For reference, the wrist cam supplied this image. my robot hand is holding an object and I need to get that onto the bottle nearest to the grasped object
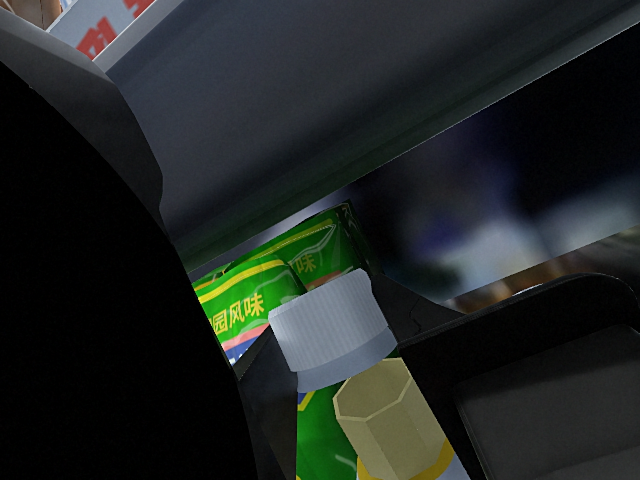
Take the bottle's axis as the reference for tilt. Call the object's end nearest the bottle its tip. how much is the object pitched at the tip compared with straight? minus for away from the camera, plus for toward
+13°
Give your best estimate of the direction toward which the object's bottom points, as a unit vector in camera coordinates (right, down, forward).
[0.43, 0.89, -0.14]
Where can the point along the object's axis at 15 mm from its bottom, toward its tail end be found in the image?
(329, 320)
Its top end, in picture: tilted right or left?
right
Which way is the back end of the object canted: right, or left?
It's canted right.
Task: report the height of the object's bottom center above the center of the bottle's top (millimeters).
11.2
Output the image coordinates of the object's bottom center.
(348, 362)
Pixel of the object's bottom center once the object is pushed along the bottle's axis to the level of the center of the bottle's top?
(364, 390)
